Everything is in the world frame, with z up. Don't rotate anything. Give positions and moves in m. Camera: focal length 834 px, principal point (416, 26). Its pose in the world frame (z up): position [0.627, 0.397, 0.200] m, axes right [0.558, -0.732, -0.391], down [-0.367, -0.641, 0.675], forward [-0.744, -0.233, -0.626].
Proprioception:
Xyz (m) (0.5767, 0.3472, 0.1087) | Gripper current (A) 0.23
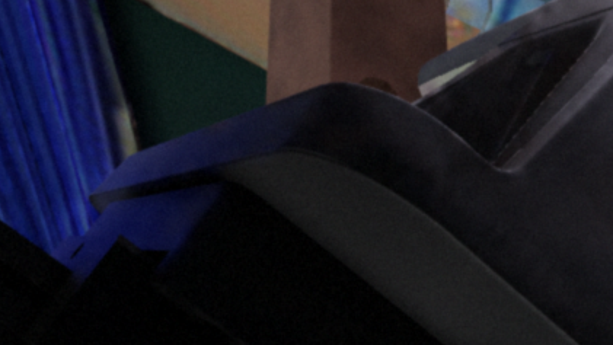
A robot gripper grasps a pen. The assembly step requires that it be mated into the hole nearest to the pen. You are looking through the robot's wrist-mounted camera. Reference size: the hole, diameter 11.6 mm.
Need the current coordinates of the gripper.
(0.5767, 0.3472, 0.1087)

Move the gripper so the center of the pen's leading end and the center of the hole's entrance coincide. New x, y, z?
(0.5591, 0.3496, 0.1080)
